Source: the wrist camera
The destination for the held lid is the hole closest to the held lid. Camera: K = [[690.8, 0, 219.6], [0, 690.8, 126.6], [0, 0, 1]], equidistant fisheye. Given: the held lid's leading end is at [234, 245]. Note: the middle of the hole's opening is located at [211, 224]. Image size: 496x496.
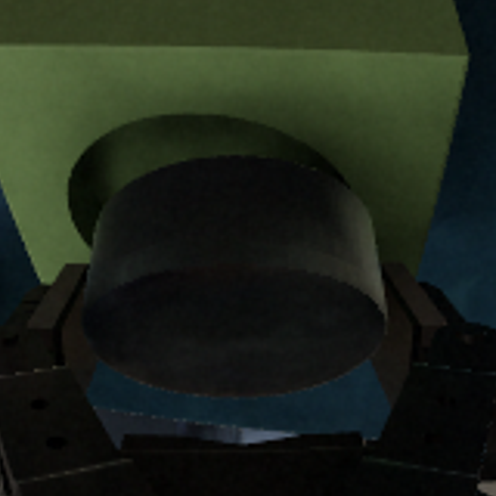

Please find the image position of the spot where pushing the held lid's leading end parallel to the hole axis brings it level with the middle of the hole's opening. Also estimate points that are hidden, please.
[237, 224]
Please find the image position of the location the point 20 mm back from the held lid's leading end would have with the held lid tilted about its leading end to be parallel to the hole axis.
[224, 323]
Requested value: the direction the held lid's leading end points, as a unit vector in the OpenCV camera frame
[0.00, -0.72, 0.69]
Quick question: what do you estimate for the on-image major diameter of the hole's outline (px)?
296 px
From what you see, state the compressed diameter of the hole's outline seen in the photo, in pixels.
188 px
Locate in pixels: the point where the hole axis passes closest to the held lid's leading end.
[208, 245]
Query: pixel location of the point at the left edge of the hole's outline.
[67, 202]
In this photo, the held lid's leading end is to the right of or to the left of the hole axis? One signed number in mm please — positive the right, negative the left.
6
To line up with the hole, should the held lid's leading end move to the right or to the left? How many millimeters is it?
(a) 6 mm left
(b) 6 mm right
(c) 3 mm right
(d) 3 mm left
a
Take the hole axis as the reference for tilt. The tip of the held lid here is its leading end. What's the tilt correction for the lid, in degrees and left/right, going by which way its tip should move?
7° right
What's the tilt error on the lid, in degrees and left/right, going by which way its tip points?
7° left
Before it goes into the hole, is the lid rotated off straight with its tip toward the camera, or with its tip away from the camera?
It's rotated with its tip toward the camera.
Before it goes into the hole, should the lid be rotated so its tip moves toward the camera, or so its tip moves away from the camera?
It should be rotated so its tip moves away from the camera.
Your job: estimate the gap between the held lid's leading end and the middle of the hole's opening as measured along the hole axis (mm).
6 mm
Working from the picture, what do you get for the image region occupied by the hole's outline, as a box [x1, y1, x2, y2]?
[67, 113, 358, 305]
